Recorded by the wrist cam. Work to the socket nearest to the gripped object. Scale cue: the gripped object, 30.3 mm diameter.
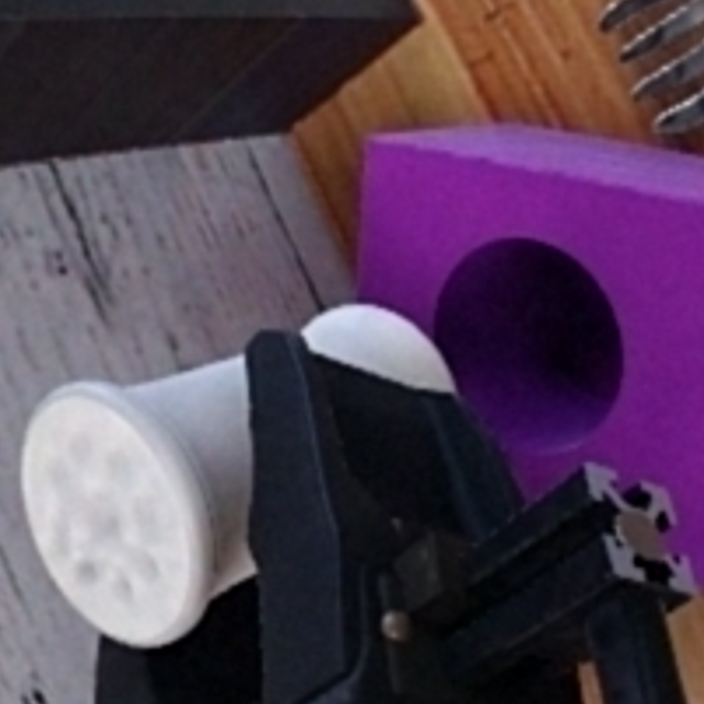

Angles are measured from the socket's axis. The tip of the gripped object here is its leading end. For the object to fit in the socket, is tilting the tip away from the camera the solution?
No
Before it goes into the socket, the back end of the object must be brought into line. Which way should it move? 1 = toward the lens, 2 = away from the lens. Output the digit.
2
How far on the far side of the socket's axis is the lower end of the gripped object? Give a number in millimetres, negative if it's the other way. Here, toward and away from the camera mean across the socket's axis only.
14.1
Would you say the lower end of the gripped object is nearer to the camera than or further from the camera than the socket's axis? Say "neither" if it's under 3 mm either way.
Further
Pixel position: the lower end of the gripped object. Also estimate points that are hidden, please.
[374, 408]
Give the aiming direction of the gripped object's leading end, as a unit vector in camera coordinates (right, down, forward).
[0.59, -0.20, 0.78]
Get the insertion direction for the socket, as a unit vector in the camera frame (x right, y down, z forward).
[0.64, -0.22, 0.74]
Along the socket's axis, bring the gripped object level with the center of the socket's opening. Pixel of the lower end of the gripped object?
[454, 376]
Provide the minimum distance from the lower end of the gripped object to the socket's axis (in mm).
14.1 mm
